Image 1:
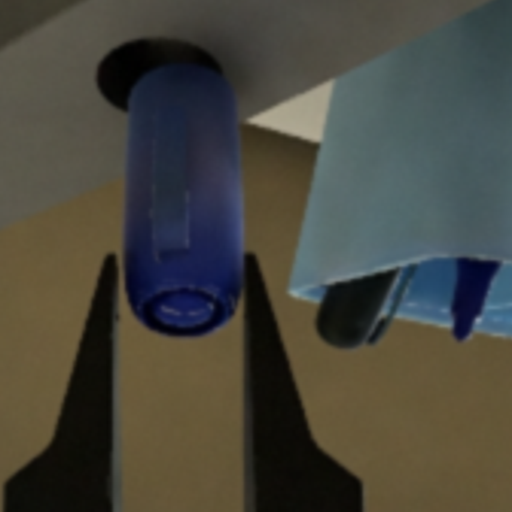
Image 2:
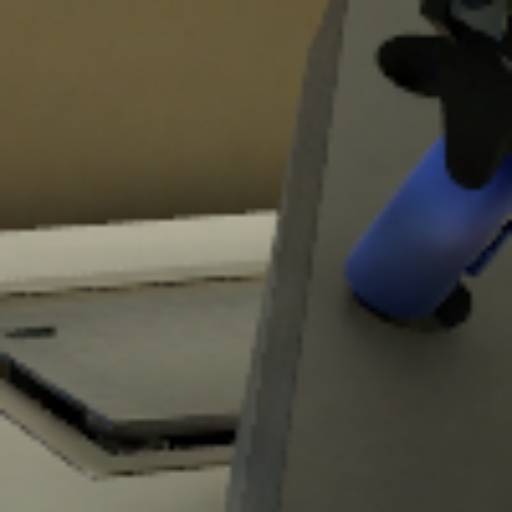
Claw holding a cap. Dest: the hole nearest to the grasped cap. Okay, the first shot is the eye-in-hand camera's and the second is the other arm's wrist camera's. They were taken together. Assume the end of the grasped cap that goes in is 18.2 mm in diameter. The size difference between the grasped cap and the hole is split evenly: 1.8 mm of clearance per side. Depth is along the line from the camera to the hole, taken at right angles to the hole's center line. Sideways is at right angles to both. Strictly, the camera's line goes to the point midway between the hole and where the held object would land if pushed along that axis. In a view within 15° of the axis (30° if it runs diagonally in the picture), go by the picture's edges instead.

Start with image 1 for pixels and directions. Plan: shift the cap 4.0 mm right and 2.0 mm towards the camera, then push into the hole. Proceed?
Not yet. That move goes the wrong way. Swing the cap's rear end 10° away from the camera, pivoting on its leading end. Shift the cap 4.0 mm left and 2.0 mm towards the camera. Then guide it straight in.
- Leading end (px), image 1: [183, 102]
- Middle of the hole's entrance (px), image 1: [160, 81]
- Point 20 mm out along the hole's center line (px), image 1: [156, 178]
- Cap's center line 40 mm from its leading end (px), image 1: [183, 291]
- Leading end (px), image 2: [392, 281]
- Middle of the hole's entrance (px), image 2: [410, 291]
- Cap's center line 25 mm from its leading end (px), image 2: [459, 196]
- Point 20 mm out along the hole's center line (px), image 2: [450, 213]
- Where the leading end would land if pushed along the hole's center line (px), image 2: [386, 292]
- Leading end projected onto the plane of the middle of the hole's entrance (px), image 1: [183, 89]
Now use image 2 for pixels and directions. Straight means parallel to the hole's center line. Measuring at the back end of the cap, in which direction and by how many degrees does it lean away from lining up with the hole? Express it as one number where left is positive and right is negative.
-8°
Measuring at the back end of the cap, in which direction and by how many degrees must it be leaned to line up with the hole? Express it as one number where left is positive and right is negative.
+8°
